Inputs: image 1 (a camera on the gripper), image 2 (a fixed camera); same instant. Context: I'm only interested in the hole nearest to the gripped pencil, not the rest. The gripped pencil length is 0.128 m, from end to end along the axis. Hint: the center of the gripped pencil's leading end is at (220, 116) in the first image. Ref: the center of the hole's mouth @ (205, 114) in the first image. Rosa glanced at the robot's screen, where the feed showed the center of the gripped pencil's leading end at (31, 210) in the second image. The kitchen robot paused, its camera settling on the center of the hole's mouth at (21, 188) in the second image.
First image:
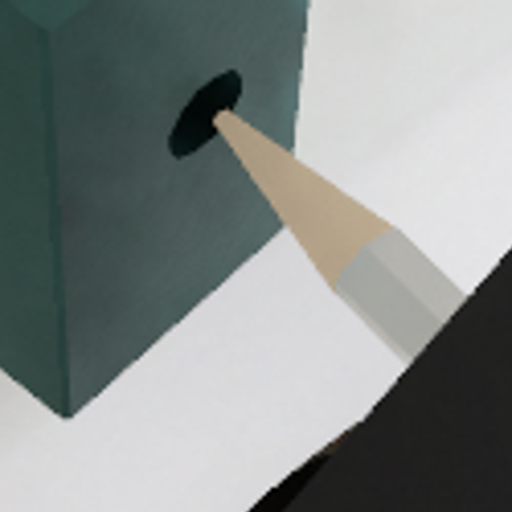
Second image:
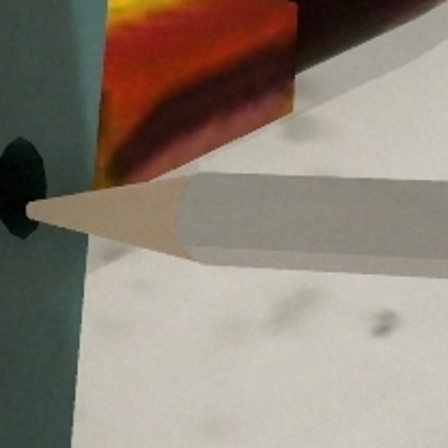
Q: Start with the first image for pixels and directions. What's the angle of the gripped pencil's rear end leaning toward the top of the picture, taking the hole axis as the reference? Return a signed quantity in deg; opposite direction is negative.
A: -7
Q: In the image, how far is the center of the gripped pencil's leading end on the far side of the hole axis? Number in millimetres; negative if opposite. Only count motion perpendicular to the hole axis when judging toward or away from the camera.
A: 2
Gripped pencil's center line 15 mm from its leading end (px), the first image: (377, 272)
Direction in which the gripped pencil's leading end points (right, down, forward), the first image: [-0.71, -0.68, 0.17]
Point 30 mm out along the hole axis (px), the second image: (426, 186)
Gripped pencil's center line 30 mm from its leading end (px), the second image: (410, 228)
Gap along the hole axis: 0 mm
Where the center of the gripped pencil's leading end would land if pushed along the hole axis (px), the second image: (29, 210)
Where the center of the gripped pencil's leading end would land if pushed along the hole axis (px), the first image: (219, 114)
